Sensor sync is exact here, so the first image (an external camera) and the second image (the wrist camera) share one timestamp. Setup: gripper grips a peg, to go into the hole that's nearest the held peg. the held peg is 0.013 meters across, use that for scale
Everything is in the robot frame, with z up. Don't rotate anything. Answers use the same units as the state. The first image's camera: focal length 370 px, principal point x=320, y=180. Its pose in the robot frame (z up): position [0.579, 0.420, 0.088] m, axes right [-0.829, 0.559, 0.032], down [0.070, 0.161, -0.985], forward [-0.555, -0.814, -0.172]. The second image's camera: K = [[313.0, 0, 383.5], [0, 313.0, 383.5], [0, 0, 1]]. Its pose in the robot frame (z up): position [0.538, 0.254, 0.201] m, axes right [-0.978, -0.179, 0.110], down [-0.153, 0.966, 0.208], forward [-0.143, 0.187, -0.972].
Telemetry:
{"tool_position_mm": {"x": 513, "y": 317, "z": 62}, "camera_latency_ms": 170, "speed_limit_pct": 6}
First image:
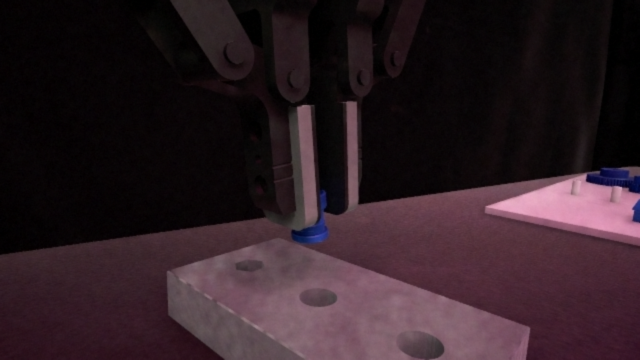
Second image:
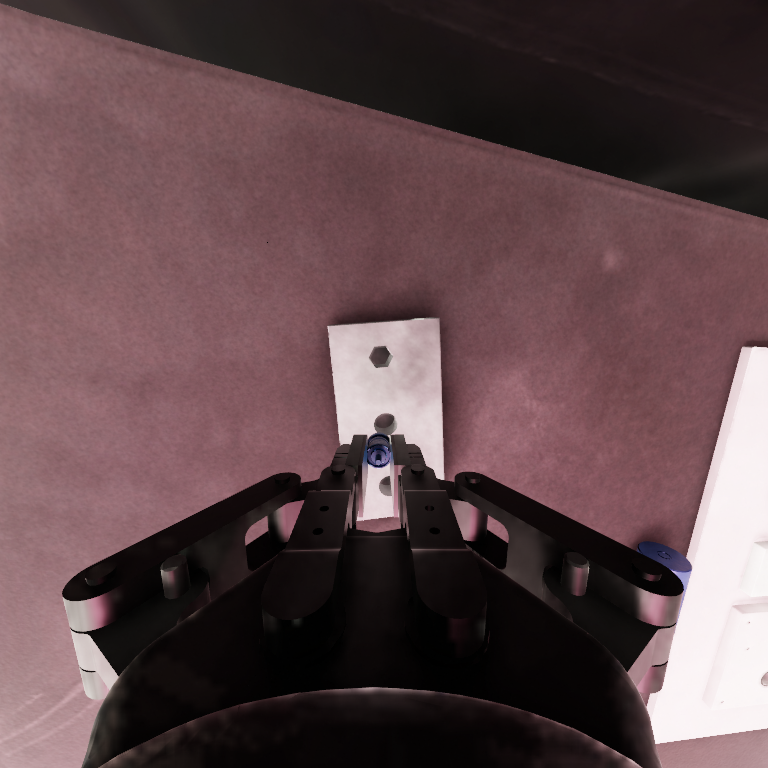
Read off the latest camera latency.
170 ms

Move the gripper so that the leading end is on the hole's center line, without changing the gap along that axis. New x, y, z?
{"x": 507, "y": 314, "z": 62}
